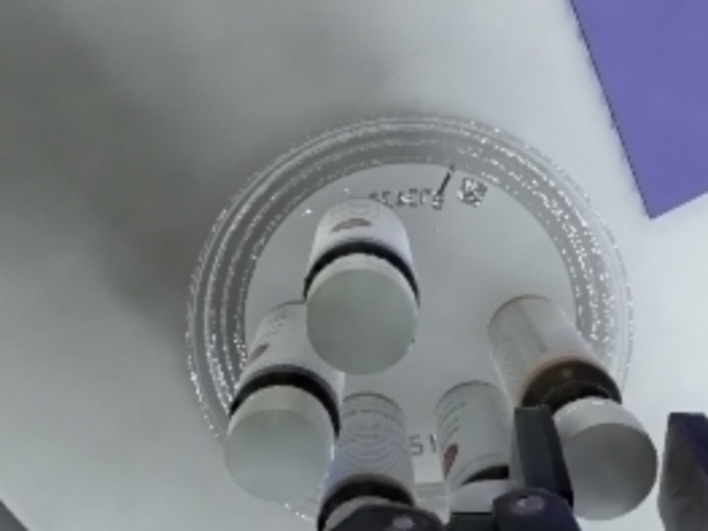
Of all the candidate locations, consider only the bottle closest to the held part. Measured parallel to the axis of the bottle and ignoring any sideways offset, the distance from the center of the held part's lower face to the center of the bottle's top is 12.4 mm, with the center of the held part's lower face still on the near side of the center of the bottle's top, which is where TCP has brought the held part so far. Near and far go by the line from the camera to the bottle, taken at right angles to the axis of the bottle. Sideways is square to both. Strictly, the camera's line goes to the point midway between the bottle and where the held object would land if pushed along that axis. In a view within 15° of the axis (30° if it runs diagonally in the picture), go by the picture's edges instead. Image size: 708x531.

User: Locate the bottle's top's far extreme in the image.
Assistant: (598,460)
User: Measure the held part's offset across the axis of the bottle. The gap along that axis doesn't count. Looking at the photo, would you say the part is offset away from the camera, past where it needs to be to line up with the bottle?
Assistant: No
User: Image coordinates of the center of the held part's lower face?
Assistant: (589,444)
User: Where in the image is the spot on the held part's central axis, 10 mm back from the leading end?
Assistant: (600,465)
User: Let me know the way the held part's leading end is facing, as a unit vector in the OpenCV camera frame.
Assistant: [-0.12, -0.43, 0.90]
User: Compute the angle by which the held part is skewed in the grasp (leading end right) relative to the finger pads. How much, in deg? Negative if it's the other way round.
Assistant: -5
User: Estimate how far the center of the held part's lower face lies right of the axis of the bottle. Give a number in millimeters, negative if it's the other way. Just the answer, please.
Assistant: -0.1
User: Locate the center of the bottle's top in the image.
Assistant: (580,428)
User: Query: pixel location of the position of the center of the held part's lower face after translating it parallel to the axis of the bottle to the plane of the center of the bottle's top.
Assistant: (575,420)
